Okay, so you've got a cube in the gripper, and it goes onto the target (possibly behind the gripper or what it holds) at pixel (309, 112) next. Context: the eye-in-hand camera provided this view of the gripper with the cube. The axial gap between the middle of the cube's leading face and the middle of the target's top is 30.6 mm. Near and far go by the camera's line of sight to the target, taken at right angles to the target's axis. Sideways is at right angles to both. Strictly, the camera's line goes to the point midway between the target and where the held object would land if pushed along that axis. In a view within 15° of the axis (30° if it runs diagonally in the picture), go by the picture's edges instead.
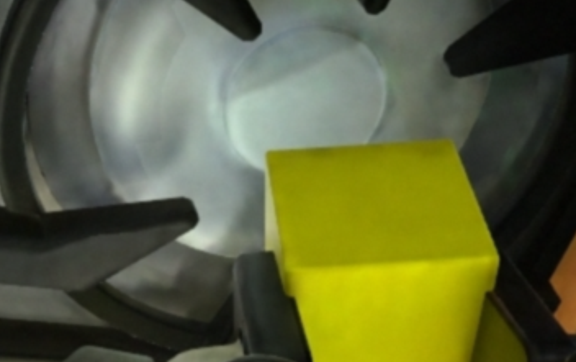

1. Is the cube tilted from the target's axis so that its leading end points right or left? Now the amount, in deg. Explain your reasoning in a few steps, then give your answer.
Leading end at (353, 216)
20 mm back along its center line: (374, 298)
If it were straight, that would be at (396, 292)
The difference has a component of 21.9 px left
At about 6.74 px/mm, that's 21.9 / 6.74 = 3.2 mm
Its back end leans asin(3.2 / 20) = 9° that way, so its leading end points right
Answer: Right, 9 degrees

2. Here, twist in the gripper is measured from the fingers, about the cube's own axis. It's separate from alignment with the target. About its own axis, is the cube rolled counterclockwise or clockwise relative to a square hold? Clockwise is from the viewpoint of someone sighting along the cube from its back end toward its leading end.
Counterclockwise

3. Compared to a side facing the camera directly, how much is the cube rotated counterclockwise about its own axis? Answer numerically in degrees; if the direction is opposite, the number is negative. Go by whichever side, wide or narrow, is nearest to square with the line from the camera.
-14

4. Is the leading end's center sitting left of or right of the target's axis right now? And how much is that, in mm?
Left, 2.4 mm

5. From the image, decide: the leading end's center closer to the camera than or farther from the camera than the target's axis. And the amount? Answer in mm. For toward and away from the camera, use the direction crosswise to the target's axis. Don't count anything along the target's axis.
Farther, 1.3 mm

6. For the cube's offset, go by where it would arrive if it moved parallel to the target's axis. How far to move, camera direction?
1.3 mm toward the camera.

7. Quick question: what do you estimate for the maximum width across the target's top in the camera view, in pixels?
162 px

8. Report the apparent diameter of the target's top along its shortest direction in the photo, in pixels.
131 px

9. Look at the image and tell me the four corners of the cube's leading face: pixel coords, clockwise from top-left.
(264, 148), (452, 136), (433, 278), (264, 288)

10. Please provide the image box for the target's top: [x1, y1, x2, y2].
[232, 38, 386, 179]

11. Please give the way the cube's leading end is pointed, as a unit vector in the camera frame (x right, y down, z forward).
[-0.04, -0.66, 0.75]

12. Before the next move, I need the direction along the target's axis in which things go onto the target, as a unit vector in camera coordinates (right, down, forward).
[-0.19, -0.60, 0.77]

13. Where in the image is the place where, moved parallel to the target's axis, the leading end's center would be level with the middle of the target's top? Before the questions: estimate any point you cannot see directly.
(301, 123)

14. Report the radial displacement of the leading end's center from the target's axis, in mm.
2.7 mm
